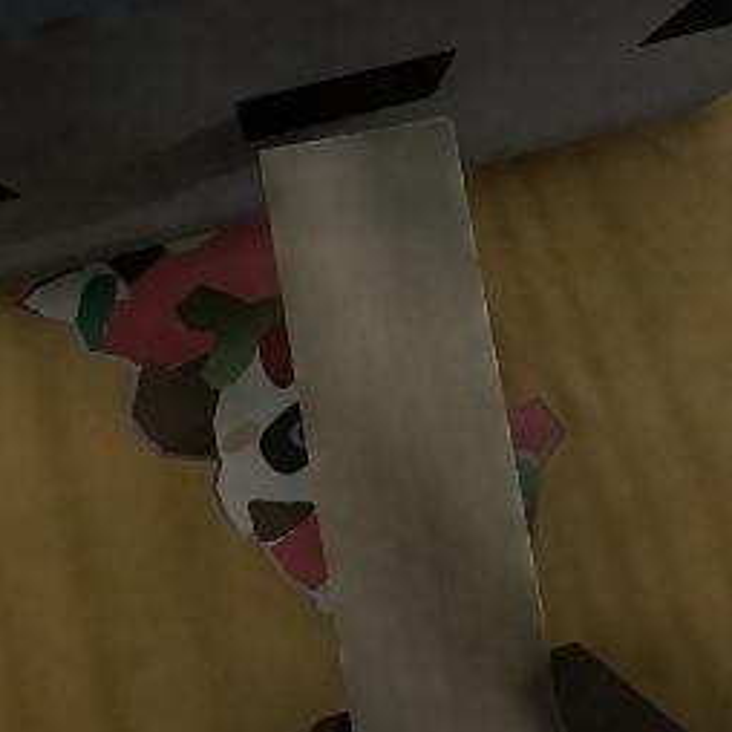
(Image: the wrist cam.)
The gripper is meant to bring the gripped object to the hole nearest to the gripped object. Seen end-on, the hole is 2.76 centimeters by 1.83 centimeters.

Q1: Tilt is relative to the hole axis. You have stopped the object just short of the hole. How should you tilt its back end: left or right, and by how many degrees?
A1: Right, 5°

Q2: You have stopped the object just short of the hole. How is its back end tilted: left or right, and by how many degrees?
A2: Left, 5°

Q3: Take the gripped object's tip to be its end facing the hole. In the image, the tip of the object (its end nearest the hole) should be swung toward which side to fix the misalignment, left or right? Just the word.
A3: left

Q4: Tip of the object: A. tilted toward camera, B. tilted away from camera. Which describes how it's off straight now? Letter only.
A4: A
